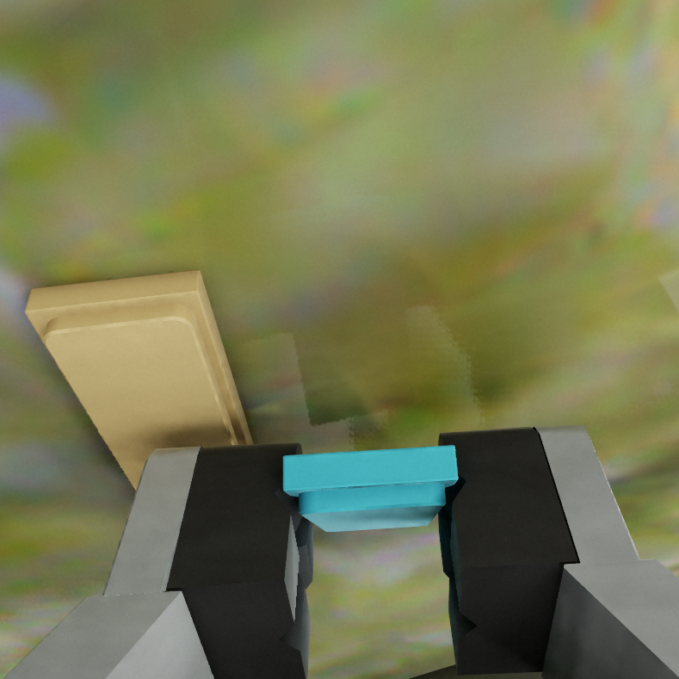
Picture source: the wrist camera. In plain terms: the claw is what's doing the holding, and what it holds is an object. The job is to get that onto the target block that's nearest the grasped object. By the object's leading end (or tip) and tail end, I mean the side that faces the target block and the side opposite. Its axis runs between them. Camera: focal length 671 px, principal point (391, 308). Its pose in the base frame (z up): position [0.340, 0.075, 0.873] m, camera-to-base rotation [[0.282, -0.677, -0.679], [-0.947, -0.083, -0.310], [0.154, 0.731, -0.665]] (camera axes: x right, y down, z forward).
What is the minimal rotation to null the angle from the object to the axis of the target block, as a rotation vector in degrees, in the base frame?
[-1, 21, 0]
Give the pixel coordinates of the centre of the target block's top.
(175, 452)
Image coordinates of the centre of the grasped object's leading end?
(372, 473)
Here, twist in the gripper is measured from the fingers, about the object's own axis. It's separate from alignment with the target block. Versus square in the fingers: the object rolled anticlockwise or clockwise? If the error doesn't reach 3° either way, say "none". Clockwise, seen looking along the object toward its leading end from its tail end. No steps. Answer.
none
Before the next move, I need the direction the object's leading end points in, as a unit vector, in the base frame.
[0.36, 0.02, -0.93]
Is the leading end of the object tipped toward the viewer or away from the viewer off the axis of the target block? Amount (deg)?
21° toward
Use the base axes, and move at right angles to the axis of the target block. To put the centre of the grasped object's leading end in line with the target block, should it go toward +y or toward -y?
+y
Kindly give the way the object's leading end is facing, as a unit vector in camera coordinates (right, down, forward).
[-0.06, -0.93, 0.37]
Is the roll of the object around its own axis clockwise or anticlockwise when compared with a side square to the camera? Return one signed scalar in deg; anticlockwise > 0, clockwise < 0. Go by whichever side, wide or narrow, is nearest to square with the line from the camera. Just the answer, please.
+1
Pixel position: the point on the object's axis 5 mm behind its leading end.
(375, 519)
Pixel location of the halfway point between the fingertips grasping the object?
(372, 467)
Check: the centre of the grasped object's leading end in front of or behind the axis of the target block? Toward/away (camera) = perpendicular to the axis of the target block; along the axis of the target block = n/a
in front
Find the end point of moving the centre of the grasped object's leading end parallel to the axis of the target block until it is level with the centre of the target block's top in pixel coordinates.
(365, 424)
